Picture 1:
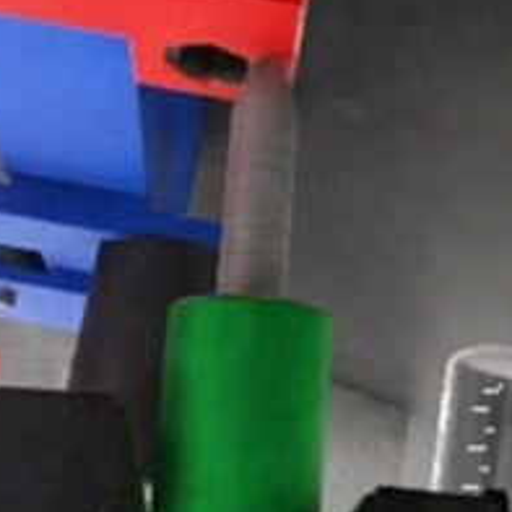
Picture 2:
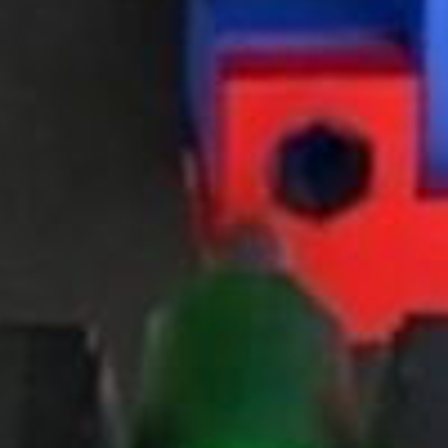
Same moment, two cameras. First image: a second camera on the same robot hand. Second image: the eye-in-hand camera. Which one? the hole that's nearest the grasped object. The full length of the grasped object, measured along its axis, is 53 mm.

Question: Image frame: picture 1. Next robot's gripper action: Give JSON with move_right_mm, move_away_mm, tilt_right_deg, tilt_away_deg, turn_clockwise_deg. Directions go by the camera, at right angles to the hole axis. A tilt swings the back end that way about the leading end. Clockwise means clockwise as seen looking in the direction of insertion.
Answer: {"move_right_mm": -5.4, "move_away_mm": 5.2, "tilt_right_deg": -6, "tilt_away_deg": 0, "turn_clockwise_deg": 0}
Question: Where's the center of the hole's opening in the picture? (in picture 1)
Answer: (210, 66)
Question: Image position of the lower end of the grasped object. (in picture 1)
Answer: (269, 61)
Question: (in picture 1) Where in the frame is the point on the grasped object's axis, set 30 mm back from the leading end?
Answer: (244, 379)
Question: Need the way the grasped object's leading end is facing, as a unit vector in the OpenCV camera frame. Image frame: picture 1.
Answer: [0.08, -0.94, 0.32]
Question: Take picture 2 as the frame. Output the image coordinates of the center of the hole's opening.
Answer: (319, 169)
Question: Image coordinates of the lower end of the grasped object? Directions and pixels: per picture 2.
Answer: (250, 228)
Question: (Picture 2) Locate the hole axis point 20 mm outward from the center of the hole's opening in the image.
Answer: (354, 263)
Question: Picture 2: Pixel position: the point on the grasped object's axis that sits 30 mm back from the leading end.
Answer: (246, 388)
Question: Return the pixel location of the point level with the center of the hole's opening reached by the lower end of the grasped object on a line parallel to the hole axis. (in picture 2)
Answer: (250, 226)
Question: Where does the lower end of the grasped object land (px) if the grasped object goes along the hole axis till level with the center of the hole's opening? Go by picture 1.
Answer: (270, 55)
